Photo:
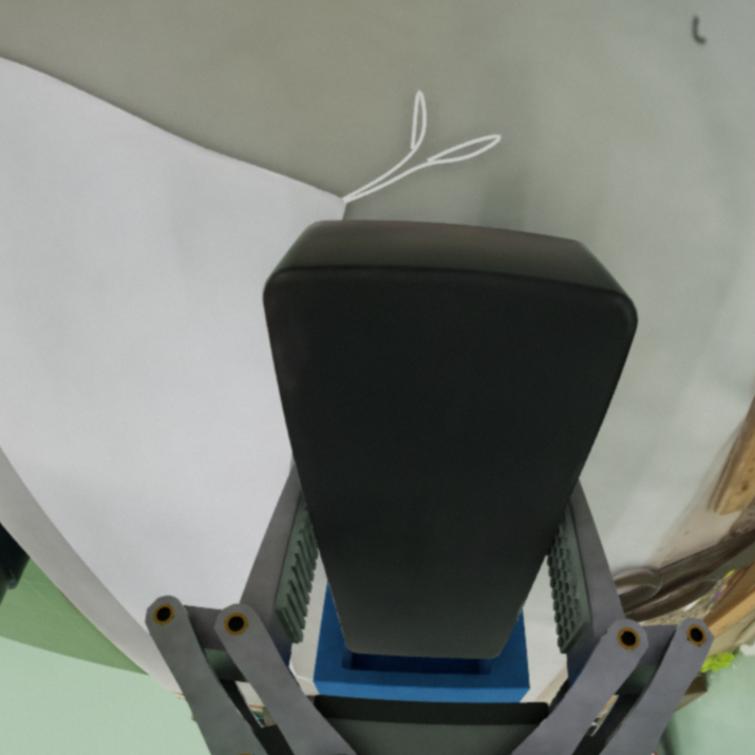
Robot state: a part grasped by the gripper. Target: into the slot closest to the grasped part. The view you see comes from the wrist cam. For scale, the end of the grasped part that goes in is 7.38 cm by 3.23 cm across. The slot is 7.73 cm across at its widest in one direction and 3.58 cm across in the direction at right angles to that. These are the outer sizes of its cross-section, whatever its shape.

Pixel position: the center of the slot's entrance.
[417, 641]

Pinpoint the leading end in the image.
[424, 628]

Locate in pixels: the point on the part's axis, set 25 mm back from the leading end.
[426, 606]

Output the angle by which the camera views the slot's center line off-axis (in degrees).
23.8

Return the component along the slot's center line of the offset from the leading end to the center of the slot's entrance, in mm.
16.7

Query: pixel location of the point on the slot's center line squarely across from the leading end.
[418, 628]

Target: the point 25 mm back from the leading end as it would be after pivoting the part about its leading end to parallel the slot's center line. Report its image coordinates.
[426, 605]

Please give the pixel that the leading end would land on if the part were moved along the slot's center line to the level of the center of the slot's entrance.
[422, 642]

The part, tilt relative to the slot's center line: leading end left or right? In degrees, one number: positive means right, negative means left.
0.4

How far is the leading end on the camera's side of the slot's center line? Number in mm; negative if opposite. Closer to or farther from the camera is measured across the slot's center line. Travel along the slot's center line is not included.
0.0

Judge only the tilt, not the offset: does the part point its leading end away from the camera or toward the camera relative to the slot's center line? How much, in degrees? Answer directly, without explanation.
1.6 deg away

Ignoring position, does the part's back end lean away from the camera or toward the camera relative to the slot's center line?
toward
